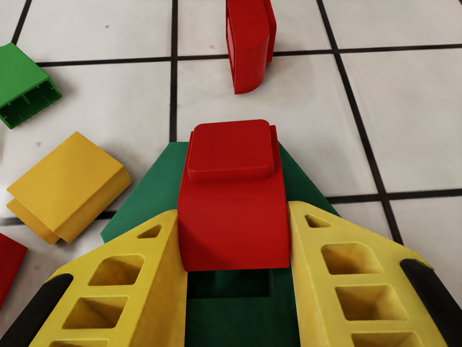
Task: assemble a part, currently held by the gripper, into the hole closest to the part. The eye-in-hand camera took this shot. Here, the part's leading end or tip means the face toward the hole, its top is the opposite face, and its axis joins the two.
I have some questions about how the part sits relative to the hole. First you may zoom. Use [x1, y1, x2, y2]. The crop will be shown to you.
[120, 77, 390, 347]
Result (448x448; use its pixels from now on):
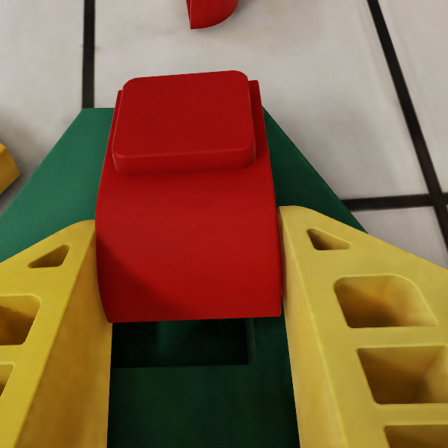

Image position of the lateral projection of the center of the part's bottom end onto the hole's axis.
[175, 236]

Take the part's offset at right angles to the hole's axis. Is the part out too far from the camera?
Yes

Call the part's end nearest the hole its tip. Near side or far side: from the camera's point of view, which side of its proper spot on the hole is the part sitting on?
Far side

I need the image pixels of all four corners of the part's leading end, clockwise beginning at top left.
[131, 154], [259, 146], [281, 316], [107, 323]

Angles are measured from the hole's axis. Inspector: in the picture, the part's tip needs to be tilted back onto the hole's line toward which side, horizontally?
Left

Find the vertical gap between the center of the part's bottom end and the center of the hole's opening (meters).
0.011 m

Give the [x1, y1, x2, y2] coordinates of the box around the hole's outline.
[99, 159, 257, 368]

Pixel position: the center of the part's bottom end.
[194, 222]

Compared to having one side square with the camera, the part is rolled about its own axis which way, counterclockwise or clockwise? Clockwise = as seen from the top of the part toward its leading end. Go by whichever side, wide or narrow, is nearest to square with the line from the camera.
clockwise

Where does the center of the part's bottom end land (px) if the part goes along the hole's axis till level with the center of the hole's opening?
[192, 240]

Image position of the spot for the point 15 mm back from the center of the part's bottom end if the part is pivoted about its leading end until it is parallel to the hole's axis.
[196, 191]

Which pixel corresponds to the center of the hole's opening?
[175, 254]

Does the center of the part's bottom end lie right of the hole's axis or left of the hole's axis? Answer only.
right

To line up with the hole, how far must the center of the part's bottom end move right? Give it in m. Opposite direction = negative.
-0.004

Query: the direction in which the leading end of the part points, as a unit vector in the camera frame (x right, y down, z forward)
[0.10, 0.75, 0.65]

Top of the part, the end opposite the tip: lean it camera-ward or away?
Camera-ward

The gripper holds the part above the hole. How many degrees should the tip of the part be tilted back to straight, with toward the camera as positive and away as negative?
-19.6°

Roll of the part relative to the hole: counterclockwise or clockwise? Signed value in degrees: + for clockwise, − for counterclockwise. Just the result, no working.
1.9

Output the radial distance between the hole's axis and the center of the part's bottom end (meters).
0.005 m

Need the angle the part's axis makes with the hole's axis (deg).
20.7 degrees
